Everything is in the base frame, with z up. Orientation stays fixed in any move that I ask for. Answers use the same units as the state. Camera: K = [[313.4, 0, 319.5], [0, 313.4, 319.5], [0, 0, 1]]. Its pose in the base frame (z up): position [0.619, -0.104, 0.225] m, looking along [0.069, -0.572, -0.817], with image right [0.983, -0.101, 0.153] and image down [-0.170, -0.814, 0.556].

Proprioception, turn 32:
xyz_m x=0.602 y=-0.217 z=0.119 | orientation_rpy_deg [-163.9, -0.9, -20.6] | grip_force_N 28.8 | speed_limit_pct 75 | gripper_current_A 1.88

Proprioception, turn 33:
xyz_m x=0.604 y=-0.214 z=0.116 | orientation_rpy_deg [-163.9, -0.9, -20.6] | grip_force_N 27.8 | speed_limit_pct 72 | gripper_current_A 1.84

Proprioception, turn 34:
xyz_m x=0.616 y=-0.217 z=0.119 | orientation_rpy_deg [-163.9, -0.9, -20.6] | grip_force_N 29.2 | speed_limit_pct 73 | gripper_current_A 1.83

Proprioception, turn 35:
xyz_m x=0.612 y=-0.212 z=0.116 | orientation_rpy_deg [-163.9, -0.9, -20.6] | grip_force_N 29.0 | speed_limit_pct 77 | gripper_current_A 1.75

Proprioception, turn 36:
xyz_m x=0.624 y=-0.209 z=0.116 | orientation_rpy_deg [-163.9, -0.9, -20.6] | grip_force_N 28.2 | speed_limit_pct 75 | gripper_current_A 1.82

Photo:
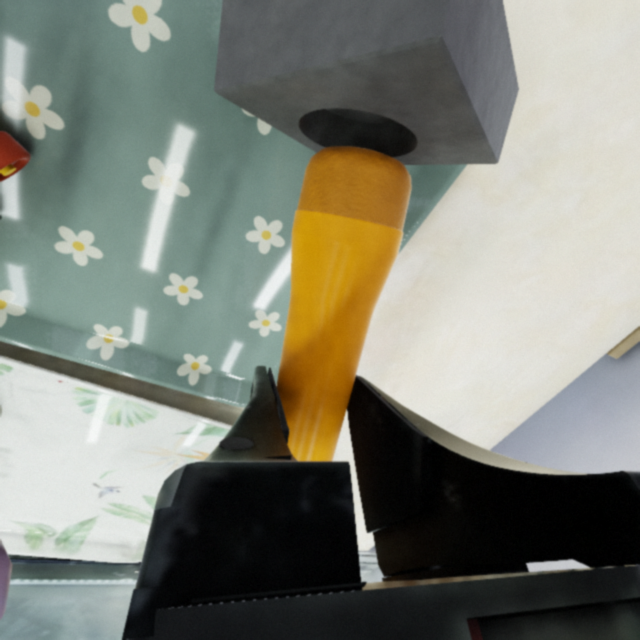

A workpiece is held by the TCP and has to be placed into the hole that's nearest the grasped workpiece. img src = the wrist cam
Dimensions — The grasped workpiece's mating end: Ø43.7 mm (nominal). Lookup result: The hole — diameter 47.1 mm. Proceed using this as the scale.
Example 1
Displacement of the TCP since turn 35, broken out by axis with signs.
x=0.012 y=0.003 z=0.000
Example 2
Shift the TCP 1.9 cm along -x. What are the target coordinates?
x=0.605 y=-0.209 z=0.116
